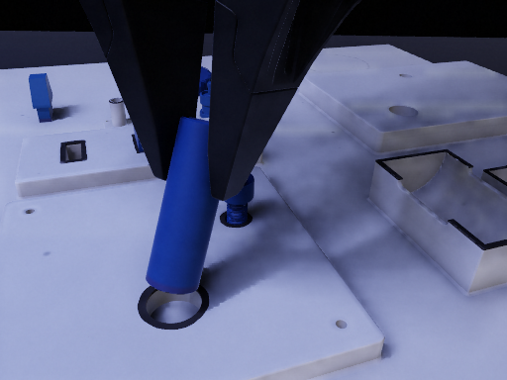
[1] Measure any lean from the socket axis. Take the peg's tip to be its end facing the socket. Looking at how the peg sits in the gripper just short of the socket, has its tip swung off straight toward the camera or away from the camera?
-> Its tip has swung 19° toward the camera.
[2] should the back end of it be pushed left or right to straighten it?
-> left
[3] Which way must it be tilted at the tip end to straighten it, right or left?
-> right
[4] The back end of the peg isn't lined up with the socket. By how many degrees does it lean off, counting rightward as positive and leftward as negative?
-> +16°
